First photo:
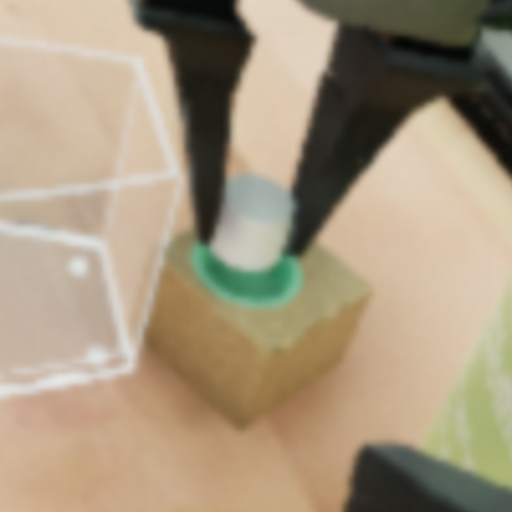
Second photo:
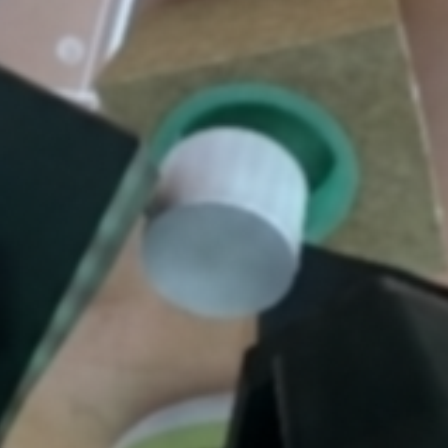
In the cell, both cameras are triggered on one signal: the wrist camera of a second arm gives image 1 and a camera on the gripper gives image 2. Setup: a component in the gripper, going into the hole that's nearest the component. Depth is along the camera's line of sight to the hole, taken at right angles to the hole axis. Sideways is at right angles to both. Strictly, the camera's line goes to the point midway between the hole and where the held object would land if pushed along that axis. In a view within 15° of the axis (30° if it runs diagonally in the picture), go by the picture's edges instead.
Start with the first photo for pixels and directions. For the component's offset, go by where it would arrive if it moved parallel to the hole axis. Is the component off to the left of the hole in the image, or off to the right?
It's off to the left.
